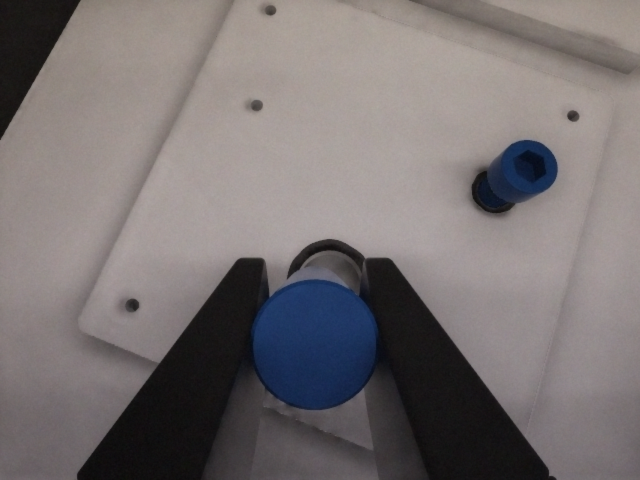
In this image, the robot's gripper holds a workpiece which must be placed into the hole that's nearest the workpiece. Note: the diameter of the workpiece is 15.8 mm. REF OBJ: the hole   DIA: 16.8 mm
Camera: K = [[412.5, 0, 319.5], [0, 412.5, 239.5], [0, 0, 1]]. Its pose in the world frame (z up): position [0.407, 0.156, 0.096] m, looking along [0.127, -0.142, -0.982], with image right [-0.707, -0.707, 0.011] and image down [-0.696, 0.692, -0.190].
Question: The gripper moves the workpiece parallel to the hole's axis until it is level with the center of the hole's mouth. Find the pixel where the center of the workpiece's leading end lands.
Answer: (314, 299)

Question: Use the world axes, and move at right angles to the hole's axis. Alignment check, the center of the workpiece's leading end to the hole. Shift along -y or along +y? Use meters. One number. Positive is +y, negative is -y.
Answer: -0.006

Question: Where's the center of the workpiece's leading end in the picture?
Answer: (314, 299)

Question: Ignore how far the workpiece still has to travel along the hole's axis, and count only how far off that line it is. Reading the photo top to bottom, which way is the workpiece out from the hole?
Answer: Toward the bottom

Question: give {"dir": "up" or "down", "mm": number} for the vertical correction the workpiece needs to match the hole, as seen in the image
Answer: {"dir": "up", "mm": 4}

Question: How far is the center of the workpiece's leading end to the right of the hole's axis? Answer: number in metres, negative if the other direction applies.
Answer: -0.004

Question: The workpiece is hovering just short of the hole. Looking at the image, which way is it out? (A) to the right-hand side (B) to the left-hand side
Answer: B

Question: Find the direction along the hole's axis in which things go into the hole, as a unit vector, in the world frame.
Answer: [0.00, 0.00, -1.00]

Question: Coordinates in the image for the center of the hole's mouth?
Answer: (330, 283)

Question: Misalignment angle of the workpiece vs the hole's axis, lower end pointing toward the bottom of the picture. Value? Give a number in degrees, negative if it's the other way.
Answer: -9

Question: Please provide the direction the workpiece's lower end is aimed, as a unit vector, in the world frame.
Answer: [0.12, -0.11, -0.99]

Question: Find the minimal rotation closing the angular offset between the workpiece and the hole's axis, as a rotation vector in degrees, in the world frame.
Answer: [6, 7, 0]

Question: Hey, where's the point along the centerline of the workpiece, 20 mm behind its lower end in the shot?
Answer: (314, 310)

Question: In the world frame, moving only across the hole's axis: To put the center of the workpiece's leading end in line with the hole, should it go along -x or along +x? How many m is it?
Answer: 0.000 m
